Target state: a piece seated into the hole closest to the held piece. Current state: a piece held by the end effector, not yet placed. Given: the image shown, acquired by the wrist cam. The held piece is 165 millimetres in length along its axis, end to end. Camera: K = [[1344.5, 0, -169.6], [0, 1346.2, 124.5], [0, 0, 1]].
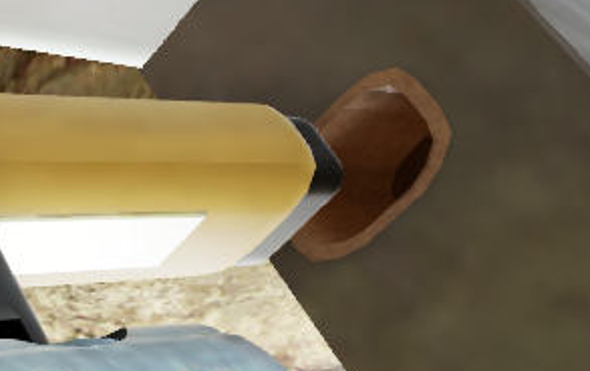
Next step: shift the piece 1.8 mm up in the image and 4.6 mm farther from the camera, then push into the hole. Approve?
Yes. It's already straight, so go ahead.
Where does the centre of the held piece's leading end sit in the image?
(287, 191)
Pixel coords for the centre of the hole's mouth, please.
(354, 168)
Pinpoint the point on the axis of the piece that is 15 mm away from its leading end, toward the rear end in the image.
(154, 193)
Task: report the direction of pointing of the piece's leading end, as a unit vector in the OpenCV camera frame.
[0.83, 0.02, 0.55]
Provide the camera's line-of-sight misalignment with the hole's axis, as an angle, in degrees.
34
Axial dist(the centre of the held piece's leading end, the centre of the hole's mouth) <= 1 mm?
No
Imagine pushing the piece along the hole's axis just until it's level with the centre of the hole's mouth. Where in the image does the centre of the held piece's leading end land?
(403, 188)
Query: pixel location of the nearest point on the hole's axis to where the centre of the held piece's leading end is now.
(238, 169)
